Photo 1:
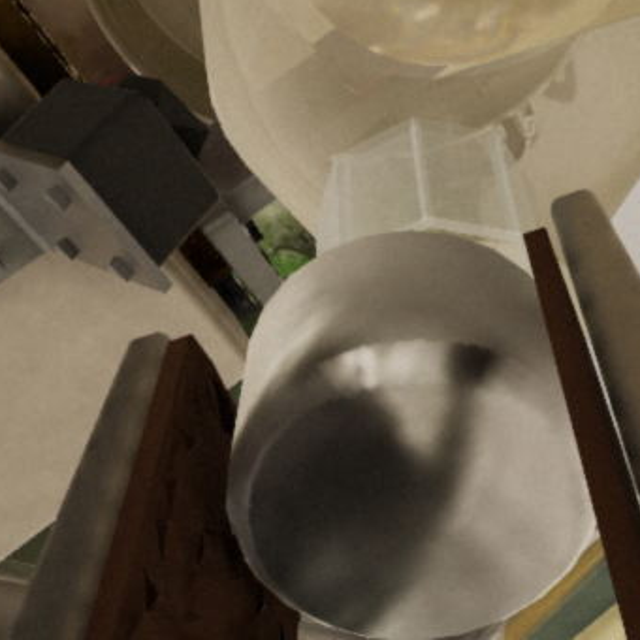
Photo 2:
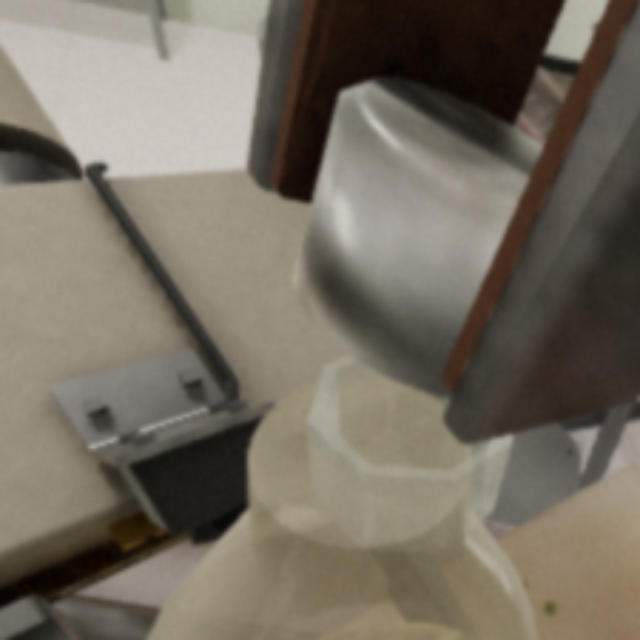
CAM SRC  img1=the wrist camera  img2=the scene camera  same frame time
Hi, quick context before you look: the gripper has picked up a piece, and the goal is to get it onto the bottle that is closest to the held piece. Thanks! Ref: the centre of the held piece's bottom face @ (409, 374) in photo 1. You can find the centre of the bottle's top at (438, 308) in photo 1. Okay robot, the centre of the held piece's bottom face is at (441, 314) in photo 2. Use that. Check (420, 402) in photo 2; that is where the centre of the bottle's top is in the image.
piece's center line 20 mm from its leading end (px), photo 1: (417, 517)
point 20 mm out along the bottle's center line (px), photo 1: (457, 468)
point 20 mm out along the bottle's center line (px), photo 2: (431, 266)
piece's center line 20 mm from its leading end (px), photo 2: (509, 158)
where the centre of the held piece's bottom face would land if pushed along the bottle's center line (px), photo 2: (434, 380)
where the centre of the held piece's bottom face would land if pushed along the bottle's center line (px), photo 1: (401, 293)
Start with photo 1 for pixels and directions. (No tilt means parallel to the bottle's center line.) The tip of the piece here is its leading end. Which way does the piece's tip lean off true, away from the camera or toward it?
Away
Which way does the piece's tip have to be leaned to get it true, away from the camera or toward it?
Toward
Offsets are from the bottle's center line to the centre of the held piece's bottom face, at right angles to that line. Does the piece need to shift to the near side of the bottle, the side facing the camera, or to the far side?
far
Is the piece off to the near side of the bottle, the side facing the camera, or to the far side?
near
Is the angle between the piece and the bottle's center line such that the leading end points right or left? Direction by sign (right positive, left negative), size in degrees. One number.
1
